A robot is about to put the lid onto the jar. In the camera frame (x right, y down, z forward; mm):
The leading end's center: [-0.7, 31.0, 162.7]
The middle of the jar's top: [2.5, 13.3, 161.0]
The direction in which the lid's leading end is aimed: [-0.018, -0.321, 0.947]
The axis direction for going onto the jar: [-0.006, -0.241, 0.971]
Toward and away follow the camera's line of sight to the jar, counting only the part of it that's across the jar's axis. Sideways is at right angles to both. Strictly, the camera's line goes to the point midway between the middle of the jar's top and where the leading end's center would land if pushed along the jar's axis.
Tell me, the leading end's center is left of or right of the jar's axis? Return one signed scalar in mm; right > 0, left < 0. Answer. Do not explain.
-3.7

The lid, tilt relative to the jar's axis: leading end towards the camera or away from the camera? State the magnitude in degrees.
towards, 4.8°

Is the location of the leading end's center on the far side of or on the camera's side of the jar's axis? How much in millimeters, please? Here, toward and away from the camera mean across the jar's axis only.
far side, 17.5 mm

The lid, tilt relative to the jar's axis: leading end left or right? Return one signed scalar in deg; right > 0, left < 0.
-0.5
